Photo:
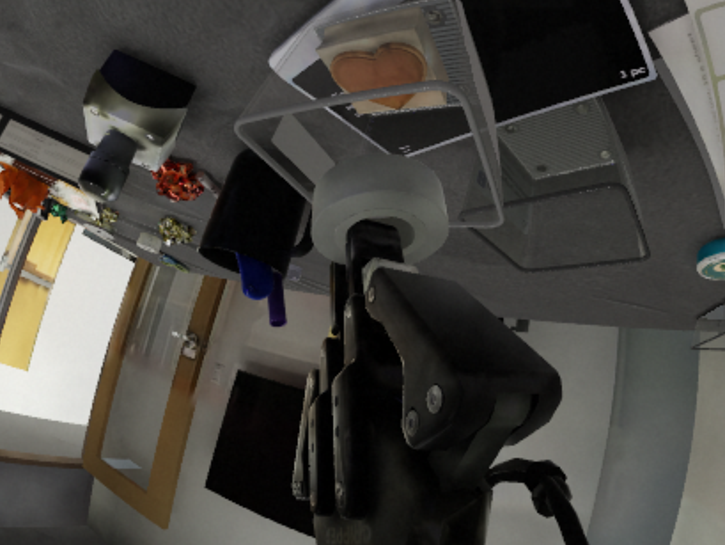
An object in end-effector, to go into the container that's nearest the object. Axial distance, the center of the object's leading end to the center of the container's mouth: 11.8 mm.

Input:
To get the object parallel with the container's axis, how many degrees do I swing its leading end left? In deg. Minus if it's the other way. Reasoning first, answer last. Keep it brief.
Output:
Leading end at x=378, y=199
10 mm back along its center line: x=379, y=218
If it were straight, that would be at x=373, y=220
The difference has a component of 5.4 px right
At about 2.48 px/mm, that's 5.4 / 2.48 = 2.2 mm
Its rear end leans asin(2.2 / 10) = 13° that way, so its leading end points left
Final answer: -13

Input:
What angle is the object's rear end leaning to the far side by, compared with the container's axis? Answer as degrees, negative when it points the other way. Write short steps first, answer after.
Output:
Leading end at x=378, y=199
10 mm back along its center line: x=379, y=218
If it were straight, that would be at x=373, y=220
The difference has a component of 2.3 px to the near side
At about 1.0 px/mm, that's 2.3 / 1.0 = 2.3 mm
Its rear end leans asin(2.3 / 10) = 13° that way, so its leading end points to the far side
Final answer: -13

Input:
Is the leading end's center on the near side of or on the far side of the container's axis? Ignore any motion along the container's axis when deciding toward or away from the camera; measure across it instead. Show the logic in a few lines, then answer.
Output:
Leading end at x=378, y=199, container at x=377, y=178
Gap along the axis ≈ 11.8 mm
Pushed straight in, it lands at x=383, y=175
Its miss has a component of 4.3 px to the near side
Scale that way ≈ 1.15 px/mm
Offset = 4.3 / 1.15 = 3.7 mm
Final answer: near side
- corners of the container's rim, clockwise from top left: x=230, y=127, x=455, y=88, x=502, y=227, x=337, y=225
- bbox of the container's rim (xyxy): [230, 88, 502, 227]
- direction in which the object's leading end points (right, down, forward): [-0.01, -0.83, 0.56]
